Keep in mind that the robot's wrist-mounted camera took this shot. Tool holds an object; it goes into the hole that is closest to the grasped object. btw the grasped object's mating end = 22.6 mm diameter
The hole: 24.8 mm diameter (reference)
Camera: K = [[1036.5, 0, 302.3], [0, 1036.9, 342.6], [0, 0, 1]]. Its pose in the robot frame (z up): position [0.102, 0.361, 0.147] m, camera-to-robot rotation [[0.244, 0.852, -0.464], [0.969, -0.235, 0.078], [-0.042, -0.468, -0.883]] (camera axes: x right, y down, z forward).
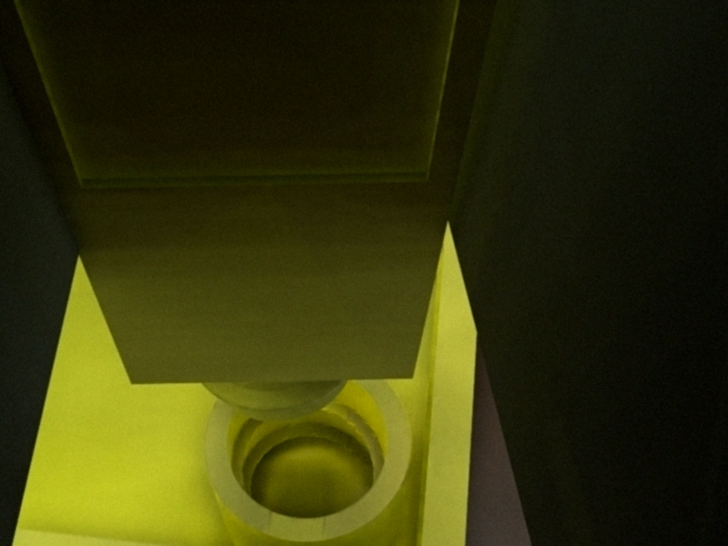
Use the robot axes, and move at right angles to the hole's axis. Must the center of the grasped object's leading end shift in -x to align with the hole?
no
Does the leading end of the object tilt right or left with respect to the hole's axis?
left
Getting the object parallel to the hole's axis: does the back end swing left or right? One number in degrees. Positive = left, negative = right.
2
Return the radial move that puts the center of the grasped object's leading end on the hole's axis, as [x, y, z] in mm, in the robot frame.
[2.9, 2.0, 0.0]
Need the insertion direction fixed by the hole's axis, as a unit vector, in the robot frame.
[0.00, 0.00, -1.00]
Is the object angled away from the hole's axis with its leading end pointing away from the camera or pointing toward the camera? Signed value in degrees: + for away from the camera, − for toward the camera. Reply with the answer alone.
3
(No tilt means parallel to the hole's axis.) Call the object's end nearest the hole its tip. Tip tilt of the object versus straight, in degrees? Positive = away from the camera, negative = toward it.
+3°
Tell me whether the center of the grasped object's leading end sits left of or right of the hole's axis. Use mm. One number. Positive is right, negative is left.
-2
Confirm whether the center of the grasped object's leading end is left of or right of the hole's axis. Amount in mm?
left, 2 mm
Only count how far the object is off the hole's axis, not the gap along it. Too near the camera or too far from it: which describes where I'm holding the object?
Too far from it.
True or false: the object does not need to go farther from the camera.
True
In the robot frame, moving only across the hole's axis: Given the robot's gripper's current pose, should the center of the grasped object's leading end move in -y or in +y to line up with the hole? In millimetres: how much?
+y, 2 mm
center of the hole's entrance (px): (306, 440)
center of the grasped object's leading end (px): (279, 352)
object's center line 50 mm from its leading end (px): (263, 121)
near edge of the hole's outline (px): (316, 518)
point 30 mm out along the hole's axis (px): (297, 351)
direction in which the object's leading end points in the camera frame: [0.01, 0.43, 0.90]
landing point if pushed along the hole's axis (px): (289, 427)
